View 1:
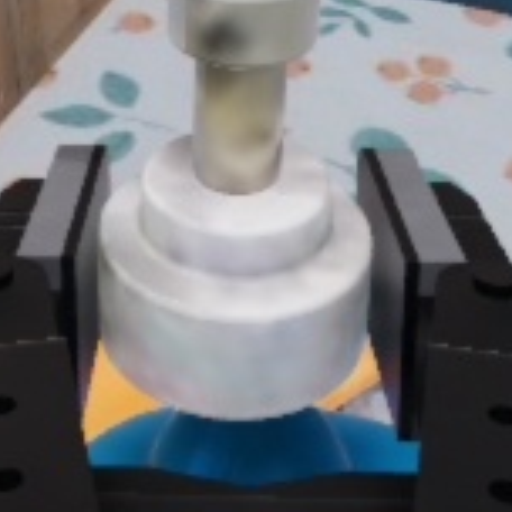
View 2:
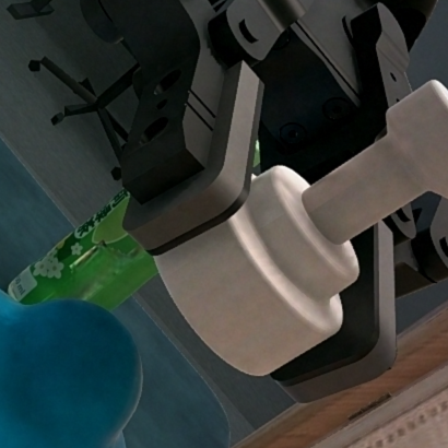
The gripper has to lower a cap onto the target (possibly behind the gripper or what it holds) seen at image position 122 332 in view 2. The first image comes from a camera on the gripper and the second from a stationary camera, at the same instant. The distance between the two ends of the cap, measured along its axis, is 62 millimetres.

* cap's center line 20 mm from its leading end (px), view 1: (235, 200)
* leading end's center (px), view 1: (230, 324)
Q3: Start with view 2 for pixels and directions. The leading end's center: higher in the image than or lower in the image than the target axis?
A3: lower
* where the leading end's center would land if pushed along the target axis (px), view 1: (226, 415)
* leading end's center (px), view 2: (210, 289)
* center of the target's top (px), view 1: (253, 417)
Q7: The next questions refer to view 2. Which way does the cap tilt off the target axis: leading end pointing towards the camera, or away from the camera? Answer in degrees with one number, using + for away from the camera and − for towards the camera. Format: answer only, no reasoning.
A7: 6
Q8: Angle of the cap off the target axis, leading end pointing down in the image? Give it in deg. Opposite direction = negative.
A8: -3
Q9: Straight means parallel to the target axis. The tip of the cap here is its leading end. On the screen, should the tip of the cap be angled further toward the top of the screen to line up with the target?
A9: No
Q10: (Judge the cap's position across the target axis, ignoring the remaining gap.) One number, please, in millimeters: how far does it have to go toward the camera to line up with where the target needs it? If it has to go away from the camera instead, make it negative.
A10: +1.7 mm
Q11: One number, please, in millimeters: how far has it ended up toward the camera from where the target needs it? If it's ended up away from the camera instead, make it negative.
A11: -1.7 mm
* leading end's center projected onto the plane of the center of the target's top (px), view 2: (135, 345)
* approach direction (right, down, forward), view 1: [0.01, 0.86, 0.52]
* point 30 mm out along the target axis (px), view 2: (245, 239)
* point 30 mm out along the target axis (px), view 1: (262, 264)
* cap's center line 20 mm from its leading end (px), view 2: (299, 232)
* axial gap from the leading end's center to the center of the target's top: 18.6 mm
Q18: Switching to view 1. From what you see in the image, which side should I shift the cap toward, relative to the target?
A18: The right
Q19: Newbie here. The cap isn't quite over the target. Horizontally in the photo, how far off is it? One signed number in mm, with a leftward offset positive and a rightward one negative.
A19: +3.9 mm
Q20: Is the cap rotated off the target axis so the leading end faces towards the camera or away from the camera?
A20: towards
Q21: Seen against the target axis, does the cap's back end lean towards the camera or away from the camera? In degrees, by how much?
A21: 7° away
